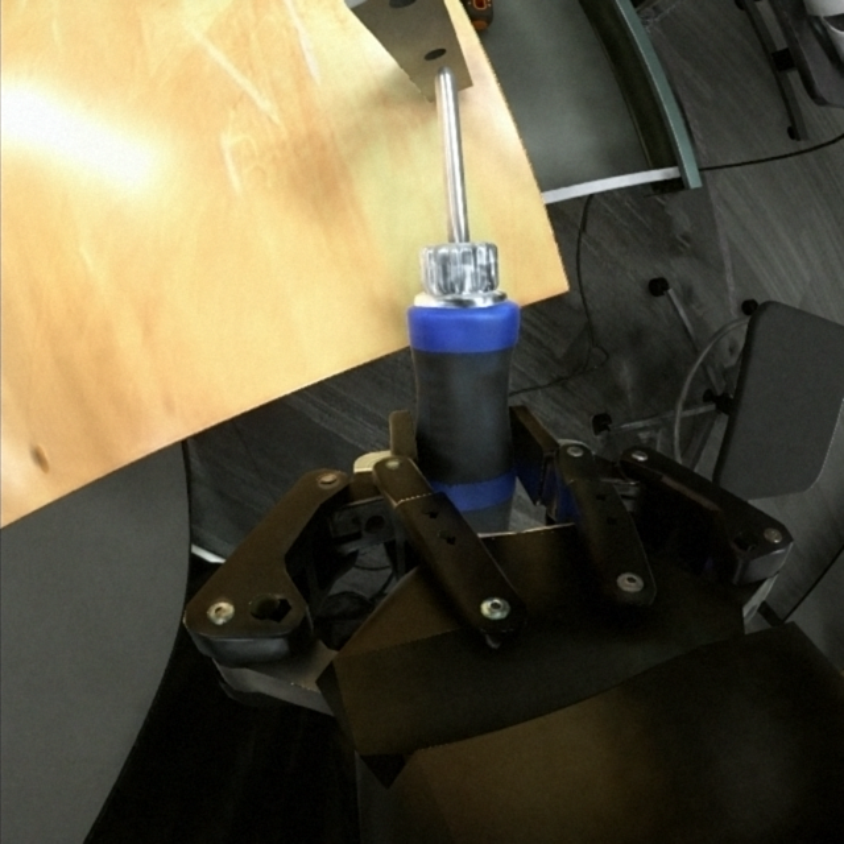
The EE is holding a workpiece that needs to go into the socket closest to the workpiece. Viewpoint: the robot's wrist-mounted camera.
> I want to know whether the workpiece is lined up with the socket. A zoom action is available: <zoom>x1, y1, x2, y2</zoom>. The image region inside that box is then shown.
<zoom>380, 10, 520, 150</zoom>
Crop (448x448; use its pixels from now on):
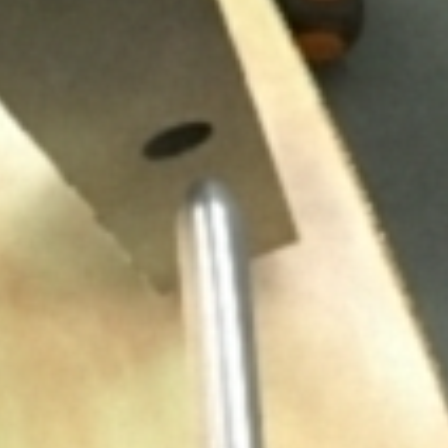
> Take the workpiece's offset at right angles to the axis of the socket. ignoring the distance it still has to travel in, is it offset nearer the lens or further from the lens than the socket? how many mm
nearer the lens, 3 mm
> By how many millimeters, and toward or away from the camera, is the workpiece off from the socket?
3 mm toward the camera.
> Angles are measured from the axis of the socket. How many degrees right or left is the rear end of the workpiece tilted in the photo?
19° left.
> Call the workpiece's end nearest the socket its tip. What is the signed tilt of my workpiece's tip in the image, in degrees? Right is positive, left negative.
19°
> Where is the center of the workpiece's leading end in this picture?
[207, 184]
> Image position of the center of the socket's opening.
[177, 140]
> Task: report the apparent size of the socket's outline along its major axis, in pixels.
76 px
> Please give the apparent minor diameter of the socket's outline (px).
28 px
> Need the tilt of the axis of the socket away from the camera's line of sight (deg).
67 deg
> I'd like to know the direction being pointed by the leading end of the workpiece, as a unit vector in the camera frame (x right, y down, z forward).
[-0.07, -0.91, -0.42]
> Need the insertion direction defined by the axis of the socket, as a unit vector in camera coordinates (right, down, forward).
[-0.39, -0.85, -0.35]
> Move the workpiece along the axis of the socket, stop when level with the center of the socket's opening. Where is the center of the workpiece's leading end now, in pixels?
[177, 128]
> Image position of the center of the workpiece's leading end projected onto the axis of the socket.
[206, 195]
